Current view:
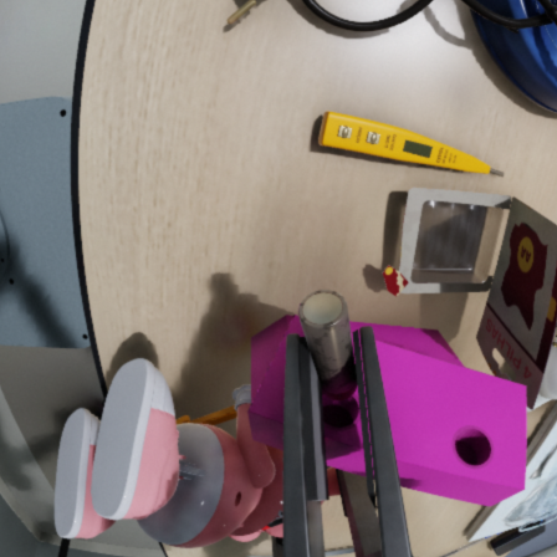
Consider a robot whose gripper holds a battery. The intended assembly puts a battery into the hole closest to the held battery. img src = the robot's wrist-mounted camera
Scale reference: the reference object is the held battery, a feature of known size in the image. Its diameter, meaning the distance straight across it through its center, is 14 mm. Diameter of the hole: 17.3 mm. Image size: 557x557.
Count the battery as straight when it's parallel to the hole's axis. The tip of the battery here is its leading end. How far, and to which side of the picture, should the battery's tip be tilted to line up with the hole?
12° to the left
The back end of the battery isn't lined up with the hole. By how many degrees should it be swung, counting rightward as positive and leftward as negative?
+12°
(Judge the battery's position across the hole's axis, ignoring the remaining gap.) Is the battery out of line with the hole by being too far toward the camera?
No
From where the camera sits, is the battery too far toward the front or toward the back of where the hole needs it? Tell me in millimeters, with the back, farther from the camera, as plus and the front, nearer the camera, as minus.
+4 mm
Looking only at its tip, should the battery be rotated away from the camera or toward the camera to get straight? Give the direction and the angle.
Toward the camera, 7°
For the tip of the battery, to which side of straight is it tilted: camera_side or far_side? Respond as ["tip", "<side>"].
["tip", "far_side"]
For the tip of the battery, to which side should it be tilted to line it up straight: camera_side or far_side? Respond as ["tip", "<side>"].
["tip", "camera_side"]
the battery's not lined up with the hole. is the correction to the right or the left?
to the right
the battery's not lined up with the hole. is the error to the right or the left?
to the left
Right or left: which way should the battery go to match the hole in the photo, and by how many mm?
Right, 2 mm
